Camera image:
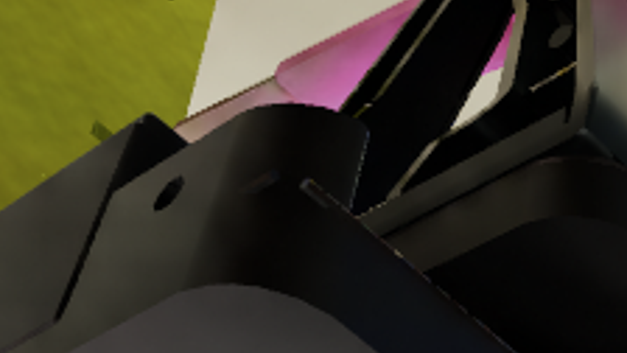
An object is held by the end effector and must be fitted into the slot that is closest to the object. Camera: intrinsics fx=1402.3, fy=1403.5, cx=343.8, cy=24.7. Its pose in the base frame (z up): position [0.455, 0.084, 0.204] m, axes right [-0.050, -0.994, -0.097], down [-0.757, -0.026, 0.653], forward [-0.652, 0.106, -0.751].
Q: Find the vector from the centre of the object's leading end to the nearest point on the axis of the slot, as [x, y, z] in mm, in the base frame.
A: [4.9, 3.7, -1.1]
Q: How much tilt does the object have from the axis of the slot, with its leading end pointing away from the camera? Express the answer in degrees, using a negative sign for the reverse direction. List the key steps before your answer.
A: Leading end at (199, 146)
30 mm back along its center line: (325, 88)
If it were straight, that would be at (343, 67)
The difference has a component of 21.7 px nearer to the camera
At about 3.4 px/mm, that's 21.7 / 3.4 = 6.4 mm
Its rear end leans asin(6.4 / 30) = 12° that way, so its leading end points further from the camera
Answer: 12
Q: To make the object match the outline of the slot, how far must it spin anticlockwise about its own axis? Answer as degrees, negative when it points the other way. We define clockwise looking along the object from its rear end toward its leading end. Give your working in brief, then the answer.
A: Across its leading end, its midline runs from (174, 125) to (223, 167)
Matched to the slot, that would run from (173, 127) to (224, 165)
So it's rolled about 3° clockwise
Answer: 3
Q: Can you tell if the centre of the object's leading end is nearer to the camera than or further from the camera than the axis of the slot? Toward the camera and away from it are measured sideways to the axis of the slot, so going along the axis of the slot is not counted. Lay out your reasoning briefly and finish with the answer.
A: Leading end at (199, 146), slot at (121, 149)
Gap along the axis ≈ 12.1 mm
Pushed straight in, it lands at (146, 176)
Its miss has a component of 9.0 px further from the camera
Scale that way ≈ 3.91 px/mm
Offset = 9.0 / 3.91 = 2.3 mm
Answer: further
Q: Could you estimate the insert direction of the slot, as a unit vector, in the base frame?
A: [-0.60, 0.80, 0.00]
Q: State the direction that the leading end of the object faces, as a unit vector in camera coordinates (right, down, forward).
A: [-0.68, 0.34, 0.65]
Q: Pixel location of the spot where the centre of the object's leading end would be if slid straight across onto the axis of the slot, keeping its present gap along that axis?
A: (174, 119)
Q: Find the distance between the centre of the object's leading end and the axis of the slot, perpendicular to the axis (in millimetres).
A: 6.2 mm
